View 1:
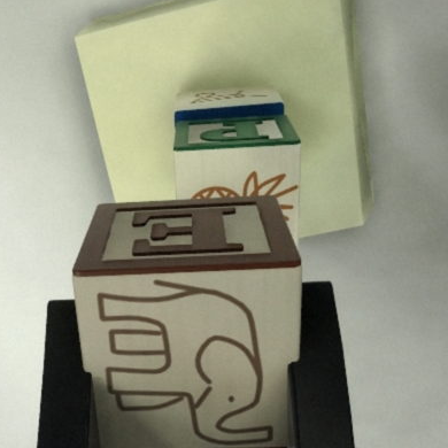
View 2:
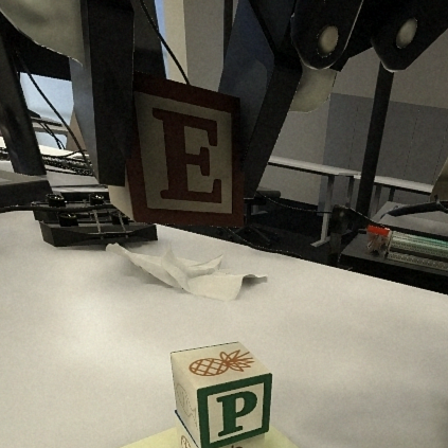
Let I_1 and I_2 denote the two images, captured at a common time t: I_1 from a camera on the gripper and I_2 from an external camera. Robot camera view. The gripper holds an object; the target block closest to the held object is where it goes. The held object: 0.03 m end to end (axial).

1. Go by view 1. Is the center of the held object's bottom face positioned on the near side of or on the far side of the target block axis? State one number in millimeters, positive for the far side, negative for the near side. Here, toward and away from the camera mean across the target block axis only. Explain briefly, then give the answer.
View 1: leading end at [189, 281], target block at [237, 205]
View 2: leading end at [176, 215], target block at [220, 362]
Let g be the gap along the axis, d the offset away from view 1's camera, and s the offset to the right in view 1
s ≈ -10.8 mm
In view 1 it looks 11.2 mm out along the axis: 0.32 g + 0.94 d + 0.09 s = 11.2
In view 2 it looks 43.3 mm out along the axis: 0.87 g - 0.44 d + 0.2 s = 43.3
Solving: g = 50.2 mm, d = -4.1 mm
=> -4.1

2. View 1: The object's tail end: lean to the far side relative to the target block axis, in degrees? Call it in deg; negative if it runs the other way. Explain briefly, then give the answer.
If it were straight, the object would be seen about 25° from end-on
It's seen about 23° from end-on
Its tail end leans 25 - 23 = 2° to the near side, so its leading end points to the far side
=> -2

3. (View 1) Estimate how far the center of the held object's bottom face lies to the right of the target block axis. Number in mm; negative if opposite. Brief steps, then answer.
Leading end at [189, 281], target block at [237, 205]
Gap along the axis ≈ 50.1 mm
Pushed straight on, it lands at [191, 193]
Its miss has a component of 45.4 px left
Scale that way ≈ 4.2 px/mm
Offset = 45.4 / 4.2 = 10.8 mm
=> -10.8
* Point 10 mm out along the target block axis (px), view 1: [240, 219]
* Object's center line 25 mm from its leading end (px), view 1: [190, 350]
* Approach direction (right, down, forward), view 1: [0.05, -0.47, 0.88]
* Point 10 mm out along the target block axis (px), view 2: [220, 338]
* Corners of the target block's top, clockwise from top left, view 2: [168, 351], [239, 340], [273, 373], [196, 390]
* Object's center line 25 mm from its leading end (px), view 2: [167, 108]
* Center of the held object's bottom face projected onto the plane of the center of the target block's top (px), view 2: [189, 363]
